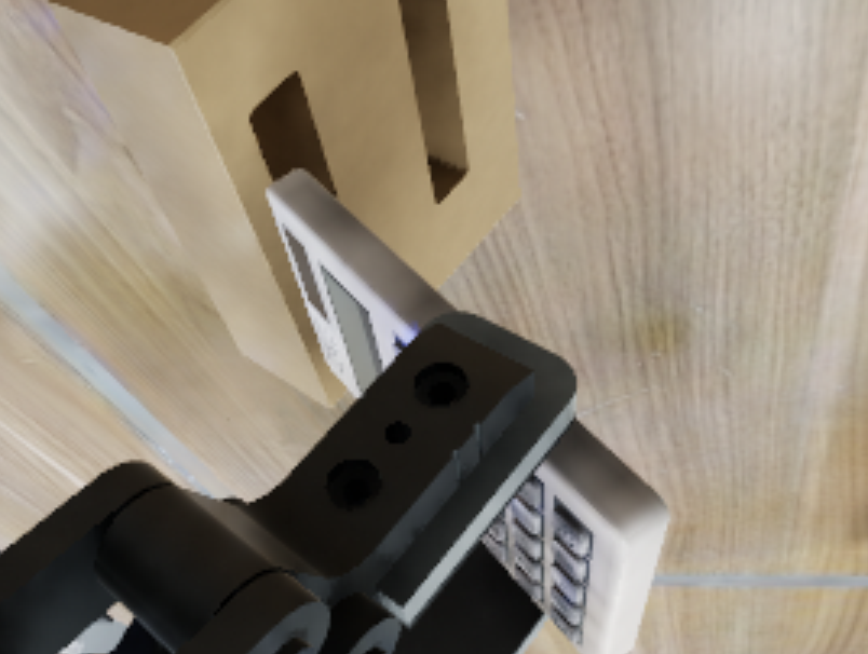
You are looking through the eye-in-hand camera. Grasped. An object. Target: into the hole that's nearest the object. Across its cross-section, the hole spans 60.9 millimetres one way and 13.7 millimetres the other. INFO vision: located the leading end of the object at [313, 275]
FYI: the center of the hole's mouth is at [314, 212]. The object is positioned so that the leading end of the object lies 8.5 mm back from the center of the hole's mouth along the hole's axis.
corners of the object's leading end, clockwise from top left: [260, 184], [298, 161], [354, 345], [326, 364]
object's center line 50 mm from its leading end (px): [469, 442]
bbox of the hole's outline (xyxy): [246, 67, 364, 324]
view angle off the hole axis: 53°
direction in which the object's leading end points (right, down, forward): [-0.51, -0.64, 0.58]
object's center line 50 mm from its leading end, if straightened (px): [527, 388]
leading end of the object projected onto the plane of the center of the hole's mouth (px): [284, 260]
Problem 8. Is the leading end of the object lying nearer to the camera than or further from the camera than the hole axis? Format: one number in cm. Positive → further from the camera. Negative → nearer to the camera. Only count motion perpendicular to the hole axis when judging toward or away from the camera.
-0.2
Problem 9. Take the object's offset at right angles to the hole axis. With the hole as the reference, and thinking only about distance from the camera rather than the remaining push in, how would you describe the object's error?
Closer to the camera than the target
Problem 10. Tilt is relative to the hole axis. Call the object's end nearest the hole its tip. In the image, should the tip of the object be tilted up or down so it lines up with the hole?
down
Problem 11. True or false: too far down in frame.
True
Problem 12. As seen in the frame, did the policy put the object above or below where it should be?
Below
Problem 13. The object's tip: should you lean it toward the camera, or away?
toward
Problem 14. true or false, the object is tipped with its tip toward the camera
false
